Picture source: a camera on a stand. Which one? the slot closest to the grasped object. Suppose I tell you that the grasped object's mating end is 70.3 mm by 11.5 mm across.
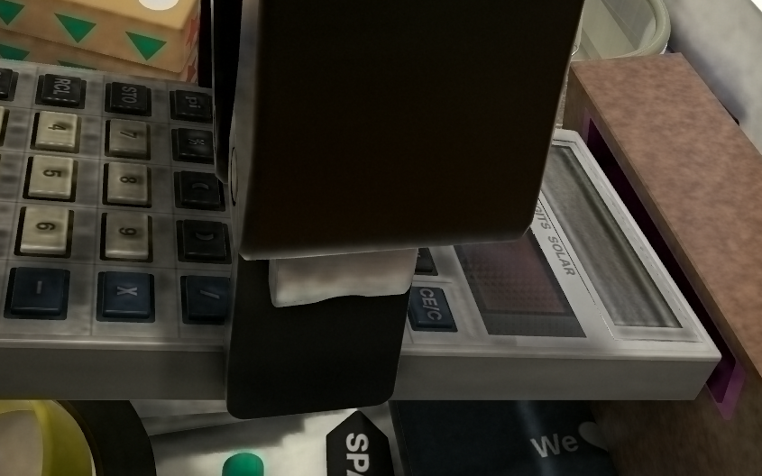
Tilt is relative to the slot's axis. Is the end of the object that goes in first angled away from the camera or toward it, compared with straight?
away
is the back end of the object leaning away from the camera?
no
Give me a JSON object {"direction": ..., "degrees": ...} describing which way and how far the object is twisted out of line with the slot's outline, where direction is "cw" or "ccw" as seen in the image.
{"direction": "ccw", "degrees": 3}
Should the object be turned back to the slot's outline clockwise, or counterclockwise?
clockwise
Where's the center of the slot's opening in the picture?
x=648, y=246
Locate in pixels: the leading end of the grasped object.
x=630, y=250
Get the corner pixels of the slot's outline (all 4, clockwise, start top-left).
x=590, y=117, x=735, y=359, x=721, y=411, x=583, y=163
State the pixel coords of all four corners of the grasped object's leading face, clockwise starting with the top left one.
x=577, y=130, x=723, y=355, x=698, y=405, x=561, y=172
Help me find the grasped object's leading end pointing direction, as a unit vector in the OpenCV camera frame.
[0.89, 0.12, 0.43]
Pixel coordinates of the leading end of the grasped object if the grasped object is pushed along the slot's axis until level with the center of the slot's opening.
x=648, y=248
